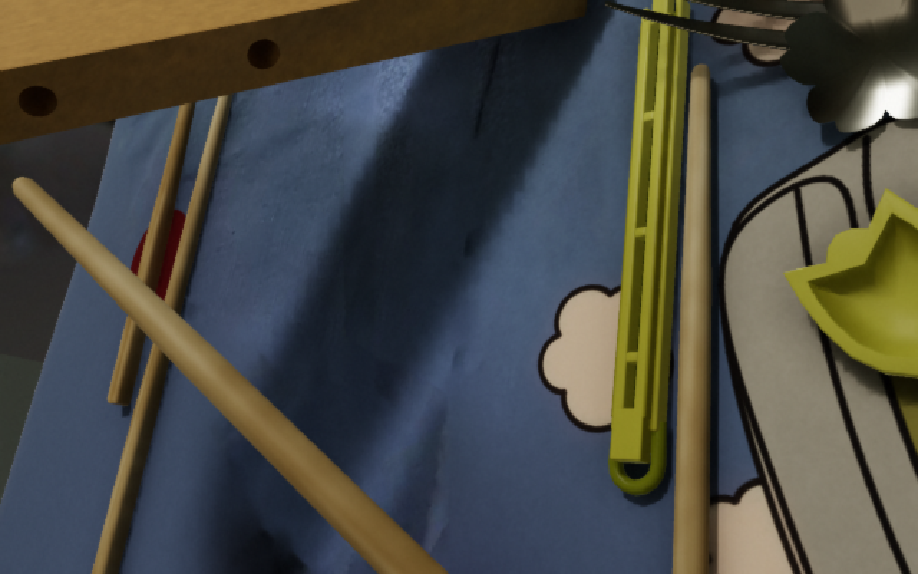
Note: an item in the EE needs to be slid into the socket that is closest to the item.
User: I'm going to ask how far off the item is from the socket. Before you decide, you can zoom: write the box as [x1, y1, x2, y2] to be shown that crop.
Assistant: [0, 0, 280, 280]
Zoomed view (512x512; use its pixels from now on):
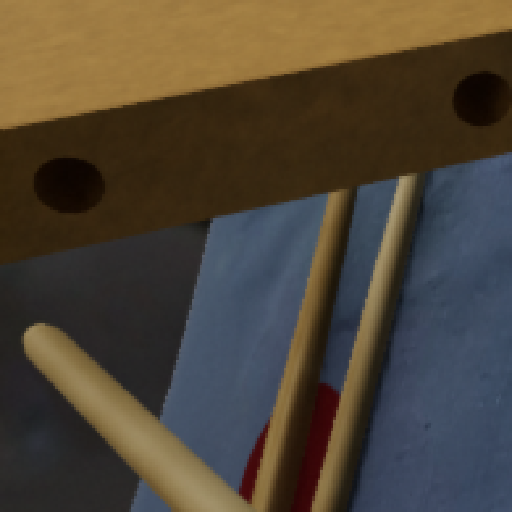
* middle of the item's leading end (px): (37,336)
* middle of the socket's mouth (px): (69,185)
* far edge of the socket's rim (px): (73,213)
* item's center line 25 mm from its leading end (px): (187,484)
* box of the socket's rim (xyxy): [33, 156, 105, 213]
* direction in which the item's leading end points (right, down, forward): [-0.73, -0.57, 0.38]
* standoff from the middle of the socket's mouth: 30.8 mm
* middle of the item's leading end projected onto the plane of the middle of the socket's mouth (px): (17,168)
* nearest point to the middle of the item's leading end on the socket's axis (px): (95,352)
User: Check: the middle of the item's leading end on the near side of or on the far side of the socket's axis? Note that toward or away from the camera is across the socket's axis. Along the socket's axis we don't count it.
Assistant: near side
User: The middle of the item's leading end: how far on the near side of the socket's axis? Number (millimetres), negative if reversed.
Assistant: 2.3
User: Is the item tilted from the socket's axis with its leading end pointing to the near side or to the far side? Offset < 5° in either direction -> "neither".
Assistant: neither
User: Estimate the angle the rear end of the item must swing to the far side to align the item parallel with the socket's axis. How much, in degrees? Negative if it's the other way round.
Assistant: -1
